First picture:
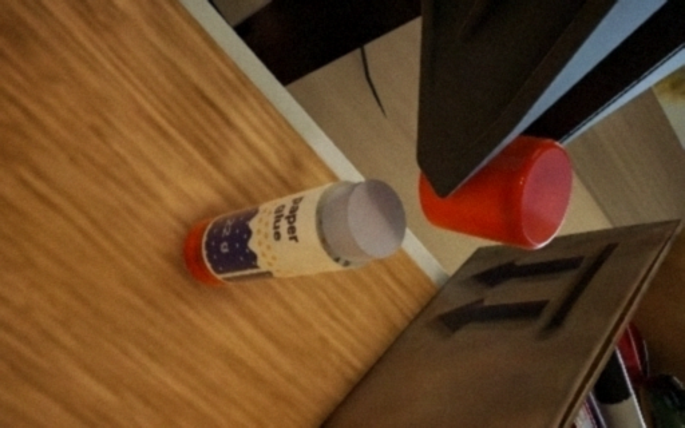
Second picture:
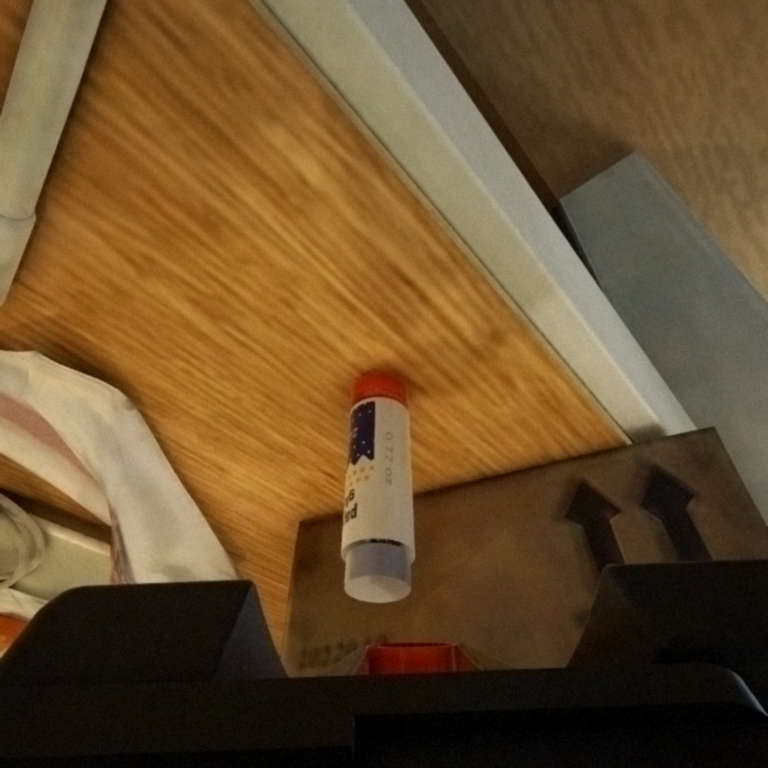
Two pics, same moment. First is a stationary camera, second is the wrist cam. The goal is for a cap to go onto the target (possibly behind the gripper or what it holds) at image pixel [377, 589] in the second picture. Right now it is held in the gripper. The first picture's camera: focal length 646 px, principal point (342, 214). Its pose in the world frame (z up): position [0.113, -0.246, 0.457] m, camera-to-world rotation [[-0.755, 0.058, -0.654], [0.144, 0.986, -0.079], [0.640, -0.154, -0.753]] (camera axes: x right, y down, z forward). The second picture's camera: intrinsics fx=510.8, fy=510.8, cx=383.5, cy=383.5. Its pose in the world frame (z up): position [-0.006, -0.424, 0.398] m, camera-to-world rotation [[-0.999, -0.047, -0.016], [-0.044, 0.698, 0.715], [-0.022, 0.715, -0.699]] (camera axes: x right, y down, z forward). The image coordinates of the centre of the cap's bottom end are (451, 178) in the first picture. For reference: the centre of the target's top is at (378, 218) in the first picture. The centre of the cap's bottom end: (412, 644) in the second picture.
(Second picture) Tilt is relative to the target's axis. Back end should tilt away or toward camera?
toward
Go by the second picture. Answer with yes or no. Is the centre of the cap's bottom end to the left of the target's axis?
No
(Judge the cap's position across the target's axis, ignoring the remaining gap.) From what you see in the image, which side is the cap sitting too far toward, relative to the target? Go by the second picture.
The right
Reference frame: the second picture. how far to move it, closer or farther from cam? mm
farther, 7 mm
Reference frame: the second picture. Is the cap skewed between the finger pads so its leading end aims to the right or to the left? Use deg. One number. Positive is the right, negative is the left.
+1
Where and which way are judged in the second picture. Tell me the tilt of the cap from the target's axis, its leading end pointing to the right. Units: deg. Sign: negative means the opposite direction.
-2
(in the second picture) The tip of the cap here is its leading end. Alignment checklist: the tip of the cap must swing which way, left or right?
right
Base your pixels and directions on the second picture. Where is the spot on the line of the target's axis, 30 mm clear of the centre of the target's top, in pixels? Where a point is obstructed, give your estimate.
(374, 693)
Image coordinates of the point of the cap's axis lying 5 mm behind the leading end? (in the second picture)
(412, 664)
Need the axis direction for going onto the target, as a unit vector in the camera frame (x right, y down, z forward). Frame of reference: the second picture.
[0.02, -0.71, 0.70]
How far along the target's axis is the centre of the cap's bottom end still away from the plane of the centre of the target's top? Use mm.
19 mm
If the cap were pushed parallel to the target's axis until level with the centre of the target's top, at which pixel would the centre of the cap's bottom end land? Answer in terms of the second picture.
(411, 581)
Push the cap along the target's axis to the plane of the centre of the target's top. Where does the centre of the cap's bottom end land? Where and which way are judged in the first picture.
(400, 191)
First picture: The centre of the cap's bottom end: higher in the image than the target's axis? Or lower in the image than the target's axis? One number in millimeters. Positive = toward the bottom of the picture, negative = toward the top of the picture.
-6
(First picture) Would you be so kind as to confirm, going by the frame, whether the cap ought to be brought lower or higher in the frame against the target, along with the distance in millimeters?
Lower, 6 mm
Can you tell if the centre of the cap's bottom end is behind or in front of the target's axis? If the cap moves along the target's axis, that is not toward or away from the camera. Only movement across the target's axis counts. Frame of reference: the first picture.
Behind
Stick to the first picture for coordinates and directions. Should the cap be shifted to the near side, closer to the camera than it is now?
Yes
